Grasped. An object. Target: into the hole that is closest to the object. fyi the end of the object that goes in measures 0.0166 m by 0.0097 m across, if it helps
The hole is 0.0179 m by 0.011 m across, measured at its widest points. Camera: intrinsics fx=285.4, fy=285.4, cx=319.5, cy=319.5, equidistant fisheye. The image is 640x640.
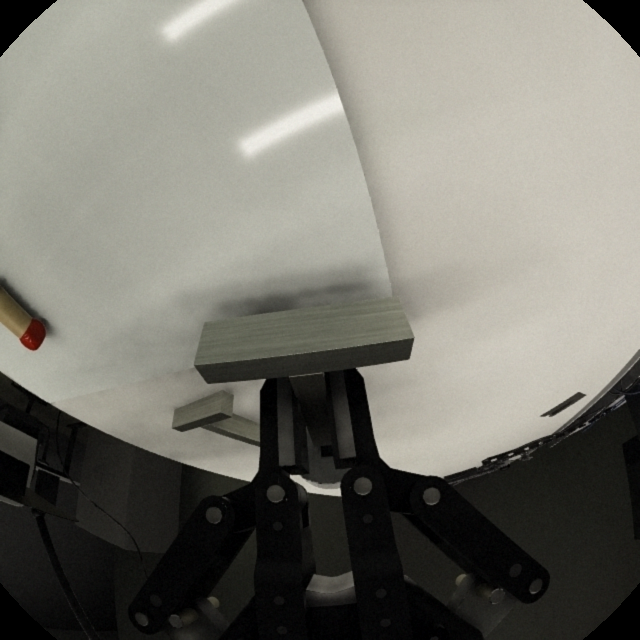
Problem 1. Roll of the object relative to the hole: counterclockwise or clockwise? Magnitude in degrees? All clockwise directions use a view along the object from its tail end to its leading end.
2 degrees counterclockwise
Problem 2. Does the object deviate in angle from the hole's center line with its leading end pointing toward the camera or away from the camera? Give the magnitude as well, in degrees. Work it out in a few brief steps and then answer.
Leading end at [323, 429]
50 mm back along its center line: [308, 370]
If it were straight, that would be at [308, 381]
The difference has a component of 10.6 px away from the camera
At about 2.71 px/mm, that's 10.6 / 2.71 = 3.9 mm
Its tail end leans asin(3.9 / 50) = 4° that way, so its leading end points toward the camera
Final answer: 4 degrees toward
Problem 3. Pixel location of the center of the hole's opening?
[327, 440]
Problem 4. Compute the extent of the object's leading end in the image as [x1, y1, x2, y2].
[311, 413, 335, 447]
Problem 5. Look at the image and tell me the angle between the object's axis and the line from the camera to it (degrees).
23
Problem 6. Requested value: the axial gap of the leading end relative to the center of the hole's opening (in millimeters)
22.2
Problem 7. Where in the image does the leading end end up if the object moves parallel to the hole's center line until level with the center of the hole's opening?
[326, 442]
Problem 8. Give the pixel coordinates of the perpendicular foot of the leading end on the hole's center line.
[323, 428]
